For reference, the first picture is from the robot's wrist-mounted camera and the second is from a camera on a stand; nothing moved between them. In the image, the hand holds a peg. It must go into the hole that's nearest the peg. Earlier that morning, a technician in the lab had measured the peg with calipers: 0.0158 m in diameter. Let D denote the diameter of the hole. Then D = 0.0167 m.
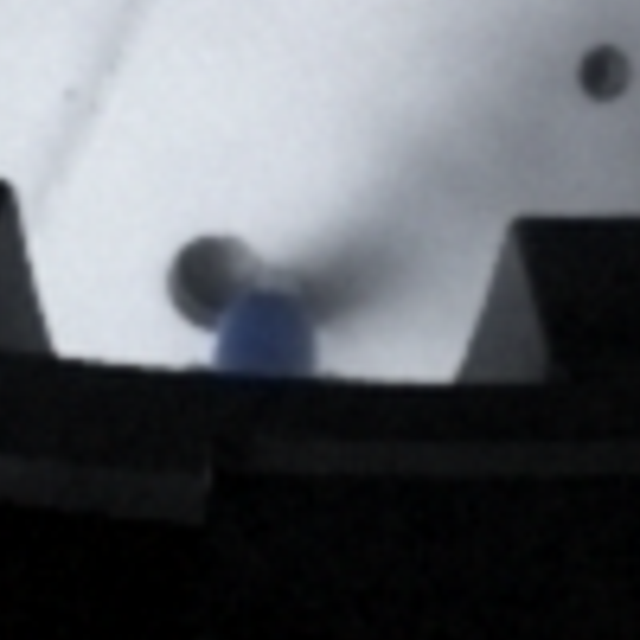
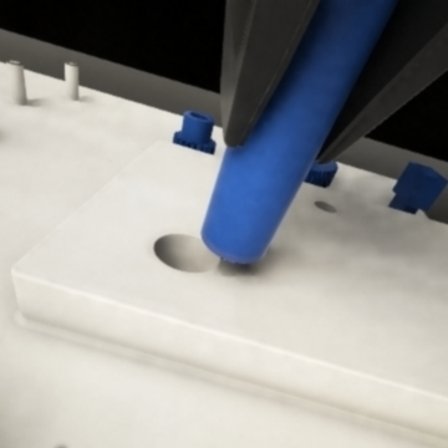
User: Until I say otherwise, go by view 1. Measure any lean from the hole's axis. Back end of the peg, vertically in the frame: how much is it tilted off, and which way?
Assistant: 8°, down
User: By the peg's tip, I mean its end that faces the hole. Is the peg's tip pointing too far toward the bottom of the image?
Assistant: No
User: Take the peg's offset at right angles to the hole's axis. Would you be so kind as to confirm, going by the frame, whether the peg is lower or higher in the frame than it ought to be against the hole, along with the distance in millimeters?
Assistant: Lower, 6 mm
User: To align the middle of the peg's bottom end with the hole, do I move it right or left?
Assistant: left
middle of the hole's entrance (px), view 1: x=219, y=284
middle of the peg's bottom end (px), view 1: x=267, y=334
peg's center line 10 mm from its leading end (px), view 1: x=265, y=359
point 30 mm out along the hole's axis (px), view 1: x=204, y=331
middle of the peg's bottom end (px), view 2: x=233, y=240
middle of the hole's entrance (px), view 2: x=187, y=251
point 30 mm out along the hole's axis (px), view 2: x=216, y=123
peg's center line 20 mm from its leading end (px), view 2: x=266, y=159
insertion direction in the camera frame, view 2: [-0.22, 0.73, 0.65]
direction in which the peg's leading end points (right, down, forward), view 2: [-0.25, 0.63, 0.74]
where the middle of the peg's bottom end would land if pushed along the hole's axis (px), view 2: x=224, y=267
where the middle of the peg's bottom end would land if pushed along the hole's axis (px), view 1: x=268, y=321
